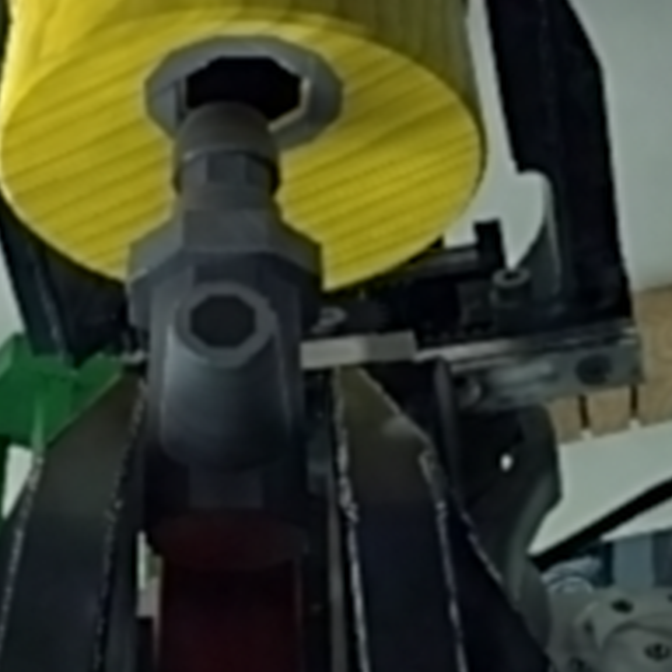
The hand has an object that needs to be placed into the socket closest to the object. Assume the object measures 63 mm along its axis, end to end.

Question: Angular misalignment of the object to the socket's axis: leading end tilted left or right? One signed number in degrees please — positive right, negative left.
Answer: 0
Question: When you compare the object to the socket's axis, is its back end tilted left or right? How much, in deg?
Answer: 0°
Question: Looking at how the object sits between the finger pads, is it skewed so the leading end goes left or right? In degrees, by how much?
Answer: 0°
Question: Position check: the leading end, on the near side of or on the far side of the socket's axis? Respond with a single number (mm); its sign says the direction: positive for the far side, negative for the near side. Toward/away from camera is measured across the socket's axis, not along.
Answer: 3.1
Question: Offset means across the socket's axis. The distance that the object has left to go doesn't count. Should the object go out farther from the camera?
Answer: No
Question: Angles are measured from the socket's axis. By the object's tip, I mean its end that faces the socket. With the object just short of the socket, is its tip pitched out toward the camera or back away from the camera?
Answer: Back away from the camera
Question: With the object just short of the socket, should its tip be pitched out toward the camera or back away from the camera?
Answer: Out toward the camera
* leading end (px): (226, 128)
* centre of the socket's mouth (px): (243, 99)
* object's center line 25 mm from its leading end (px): (225, 313)
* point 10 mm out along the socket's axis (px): (244, 171)
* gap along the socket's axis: 1.8 mm
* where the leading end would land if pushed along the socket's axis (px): (226, 116)
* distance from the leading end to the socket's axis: 3.7 mm
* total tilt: 5°
